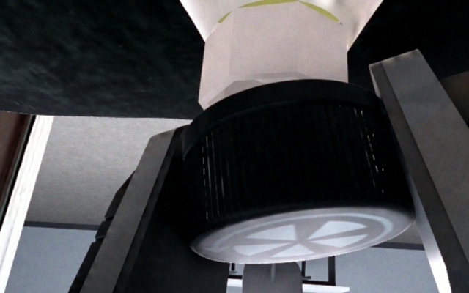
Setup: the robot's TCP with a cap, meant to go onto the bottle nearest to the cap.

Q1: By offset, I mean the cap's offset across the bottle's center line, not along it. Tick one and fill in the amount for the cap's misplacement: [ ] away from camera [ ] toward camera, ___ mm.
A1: Toward camera, 3 mm
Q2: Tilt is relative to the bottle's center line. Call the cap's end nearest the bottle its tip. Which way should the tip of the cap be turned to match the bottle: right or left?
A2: Right
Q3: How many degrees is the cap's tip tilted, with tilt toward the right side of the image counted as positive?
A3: -9.6°
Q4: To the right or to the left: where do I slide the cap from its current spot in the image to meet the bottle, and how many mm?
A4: To the left, 2 mm
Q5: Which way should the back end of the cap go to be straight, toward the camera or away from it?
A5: Away from the camera, by 4.5°.
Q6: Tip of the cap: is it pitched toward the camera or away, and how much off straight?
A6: Away, 4.5°
